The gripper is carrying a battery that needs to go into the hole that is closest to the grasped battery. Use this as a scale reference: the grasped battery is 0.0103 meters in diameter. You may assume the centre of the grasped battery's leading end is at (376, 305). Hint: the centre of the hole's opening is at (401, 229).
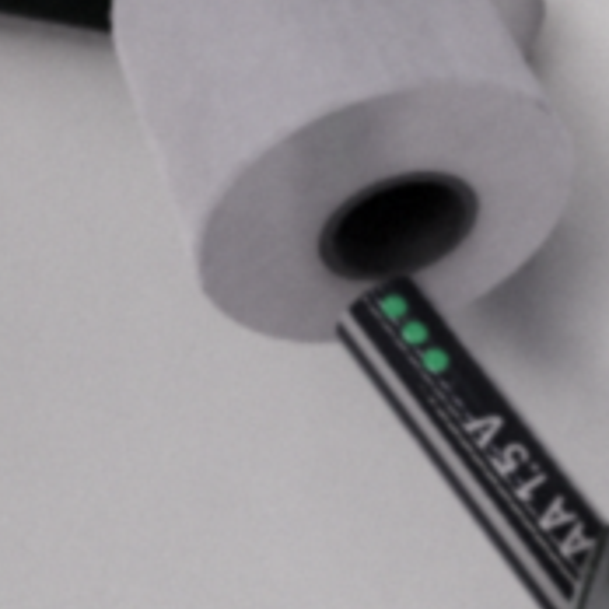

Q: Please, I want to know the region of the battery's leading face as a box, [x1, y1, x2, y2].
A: [332, 272, 418, 338]

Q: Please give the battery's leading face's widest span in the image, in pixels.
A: 101 px

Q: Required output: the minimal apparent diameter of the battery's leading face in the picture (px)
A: 40 px

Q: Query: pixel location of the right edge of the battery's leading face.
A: (417, 278)

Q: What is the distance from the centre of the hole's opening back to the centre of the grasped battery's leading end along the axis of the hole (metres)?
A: 0.0058 m

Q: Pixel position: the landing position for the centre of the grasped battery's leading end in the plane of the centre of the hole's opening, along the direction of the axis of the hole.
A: (357, 262)

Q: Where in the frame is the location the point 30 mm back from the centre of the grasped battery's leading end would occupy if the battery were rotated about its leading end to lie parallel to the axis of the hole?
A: (488, 560)

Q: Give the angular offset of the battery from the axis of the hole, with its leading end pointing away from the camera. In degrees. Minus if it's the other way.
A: -9

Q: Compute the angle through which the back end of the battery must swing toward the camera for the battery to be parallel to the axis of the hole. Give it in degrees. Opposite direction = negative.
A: 9

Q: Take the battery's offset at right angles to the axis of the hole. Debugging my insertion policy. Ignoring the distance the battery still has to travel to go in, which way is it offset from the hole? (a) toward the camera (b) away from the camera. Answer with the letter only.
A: b

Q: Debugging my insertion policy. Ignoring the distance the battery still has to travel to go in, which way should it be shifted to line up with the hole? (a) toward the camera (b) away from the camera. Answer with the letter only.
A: a

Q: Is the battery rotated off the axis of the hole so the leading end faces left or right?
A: Left
